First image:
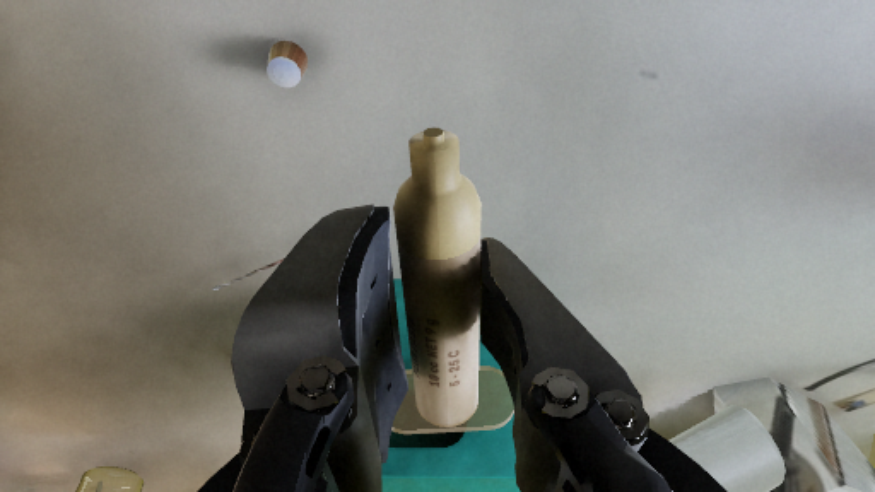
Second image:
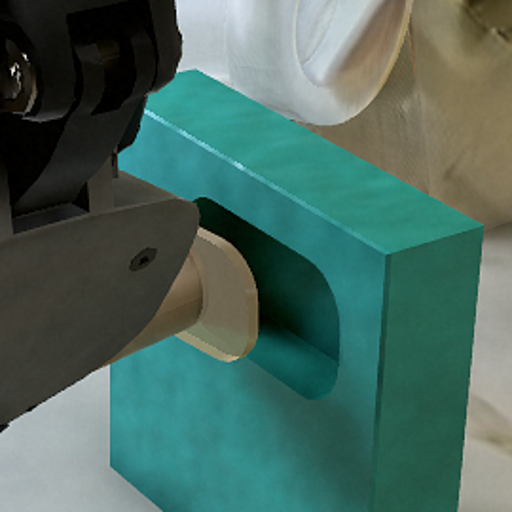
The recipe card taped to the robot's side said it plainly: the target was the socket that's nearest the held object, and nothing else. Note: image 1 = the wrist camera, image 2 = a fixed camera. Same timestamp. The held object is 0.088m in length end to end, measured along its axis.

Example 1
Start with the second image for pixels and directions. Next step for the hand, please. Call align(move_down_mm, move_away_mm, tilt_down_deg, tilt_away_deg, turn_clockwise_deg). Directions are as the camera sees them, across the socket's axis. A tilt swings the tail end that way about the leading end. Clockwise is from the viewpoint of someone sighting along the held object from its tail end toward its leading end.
align(7.5, -12.5, -6, 4, 0)
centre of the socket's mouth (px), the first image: (397, 410)
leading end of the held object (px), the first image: (447, 400)
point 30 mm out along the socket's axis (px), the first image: (400, 350)
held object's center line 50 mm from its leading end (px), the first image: (440, 278)
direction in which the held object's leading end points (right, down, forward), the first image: [0.04, 0.76, 0.65]
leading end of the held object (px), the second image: (175, 271)
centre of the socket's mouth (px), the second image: (256, 296)
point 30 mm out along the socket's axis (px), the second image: (92, 346)
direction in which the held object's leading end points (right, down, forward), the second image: [0.73, -0.34, 0.59]
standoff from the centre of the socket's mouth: 6 mm
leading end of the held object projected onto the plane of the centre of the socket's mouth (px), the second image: (203, 263)
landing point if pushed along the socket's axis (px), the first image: (445, 410)
